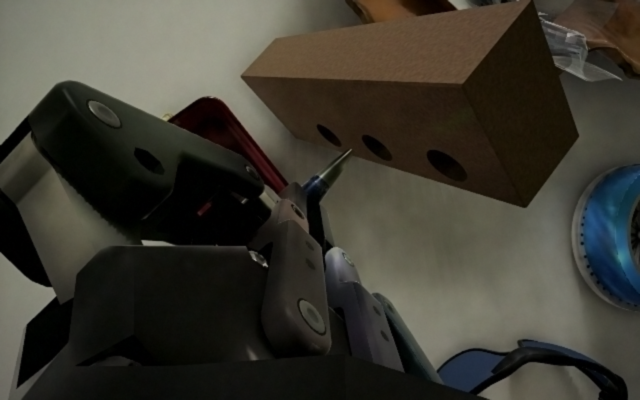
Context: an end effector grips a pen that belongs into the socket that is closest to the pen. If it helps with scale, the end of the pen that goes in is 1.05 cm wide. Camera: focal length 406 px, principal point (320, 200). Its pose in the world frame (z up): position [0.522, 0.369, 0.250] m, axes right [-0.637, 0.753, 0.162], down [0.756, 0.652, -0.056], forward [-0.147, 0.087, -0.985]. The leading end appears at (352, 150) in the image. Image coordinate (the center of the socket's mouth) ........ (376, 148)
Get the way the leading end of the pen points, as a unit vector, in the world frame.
[-1.00, 0.05, -0.05]

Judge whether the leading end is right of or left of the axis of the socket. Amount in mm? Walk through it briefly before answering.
Leading end at (352, 150), socket at (376, 148)
Gap along the axis ≈ 6.8 mm
Pushed straight in, it lands at (362, 138)
Its miss has a component of 17.2 px left
Scale that way ≈ 2.37 px/mm
Offset = 17.2 / 2.37 = 7.3 mm
=> 7.3 mm left

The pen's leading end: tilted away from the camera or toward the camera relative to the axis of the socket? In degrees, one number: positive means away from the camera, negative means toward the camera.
+3

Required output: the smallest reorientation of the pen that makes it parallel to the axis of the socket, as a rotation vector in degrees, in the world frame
[0, 3, 3]

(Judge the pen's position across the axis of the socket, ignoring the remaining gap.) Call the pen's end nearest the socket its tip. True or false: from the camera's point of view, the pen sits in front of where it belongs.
False

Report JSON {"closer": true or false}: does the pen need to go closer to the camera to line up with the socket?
{"closer": true}

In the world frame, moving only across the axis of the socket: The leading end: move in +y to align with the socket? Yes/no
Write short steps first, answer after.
Move right ≈ 7.2 mm, along [0.00, 1.00, 0.09]
Move away from the camera ≈ -2.5 mm, along [0.00, 0.09, -1.00]
y: 7.2 × 1.0 + -2.5 × 0.09 = 7.0 mm
=> Yes

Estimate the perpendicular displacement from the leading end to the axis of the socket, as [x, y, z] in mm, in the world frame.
[0.0, 7.0, 3.1]

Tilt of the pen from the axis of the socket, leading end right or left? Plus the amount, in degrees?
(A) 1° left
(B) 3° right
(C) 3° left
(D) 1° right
B

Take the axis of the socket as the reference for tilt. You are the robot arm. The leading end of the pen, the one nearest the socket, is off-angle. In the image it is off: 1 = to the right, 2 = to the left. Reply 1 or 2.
1

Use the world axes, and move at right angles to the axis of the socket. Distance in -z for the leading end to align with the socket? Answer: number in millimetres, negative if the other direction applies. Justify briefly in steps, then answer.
Move right ≈ 7.2 mm, along [0.00, 1.00, 0.09]
Move away from the camera ≈ -2.5 mm, along [0.00, 0.09, -1.00]
z: 7.2 × 0.09 + -2.5 × -1.0 = 3.1 mm
=> -3.1

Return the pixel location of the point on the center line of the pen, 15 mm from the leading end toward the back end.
(328, 175)

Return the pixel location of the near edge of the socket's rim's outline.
(381, 143)

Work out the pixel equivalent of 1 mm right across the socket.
2.4

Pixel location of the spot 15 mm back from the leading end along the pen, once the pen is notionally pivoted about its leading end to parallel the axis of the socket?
(329, 176)
